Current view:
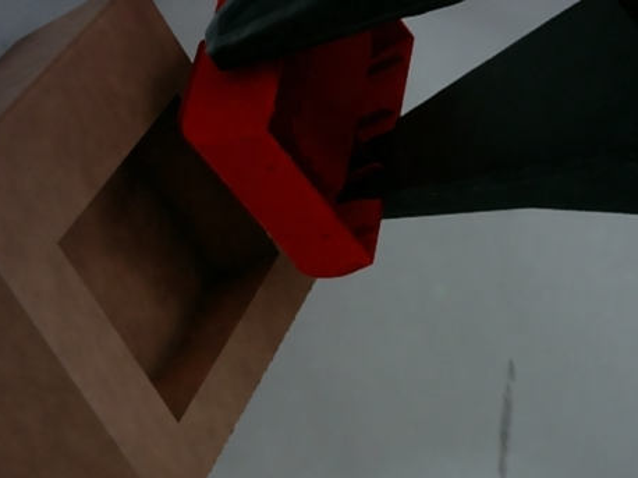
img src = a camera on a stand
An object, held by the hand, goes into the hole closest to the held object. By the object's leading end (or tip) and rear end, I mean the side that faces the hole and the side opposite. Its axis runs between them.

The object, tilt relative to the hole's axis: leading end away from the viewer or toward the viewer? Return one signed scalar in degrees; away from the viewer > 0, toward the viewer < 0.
3

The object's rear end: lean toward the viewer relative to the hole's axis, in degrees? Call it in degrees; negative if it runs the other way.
3

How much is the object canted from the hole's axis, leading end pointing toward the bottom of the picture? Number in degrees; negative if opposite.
-1

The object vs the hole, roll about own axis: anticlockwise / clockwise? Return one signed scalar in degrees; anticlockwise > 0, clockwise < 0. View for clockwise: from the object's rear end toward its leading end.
16

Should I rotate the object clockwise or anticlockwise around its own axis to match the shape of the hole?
clockwise

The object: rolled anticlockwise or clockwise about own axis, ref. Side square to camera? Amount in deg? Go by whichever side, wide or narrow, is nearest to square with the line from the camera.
anticlockwise, 29°

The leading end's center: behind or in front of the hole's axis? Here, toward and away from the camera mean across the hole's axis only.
behind

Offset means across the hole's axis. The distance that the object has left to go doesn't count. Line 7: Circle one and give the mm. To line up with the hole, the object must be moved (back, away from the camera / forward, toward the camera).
Forward, toward the camera, 24.1 mm

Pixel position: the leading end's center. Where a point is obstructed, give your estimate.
[232, 133]

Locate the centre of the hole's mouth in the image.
[177, 248]

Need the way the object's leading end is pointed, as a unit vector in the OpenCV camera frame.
[-0.83, 0.34, 0.45]

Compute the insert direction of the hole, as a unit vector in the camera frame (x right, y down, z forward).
[-0.83, 0.38, 0.41]

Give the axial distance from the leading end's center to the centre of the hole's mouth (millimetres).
7.1 mm

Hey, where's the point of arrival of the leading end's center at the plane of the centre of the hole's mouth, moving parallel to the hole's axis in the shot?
[199, 149]

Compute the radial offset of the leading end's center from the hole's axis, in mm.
27.5 mm
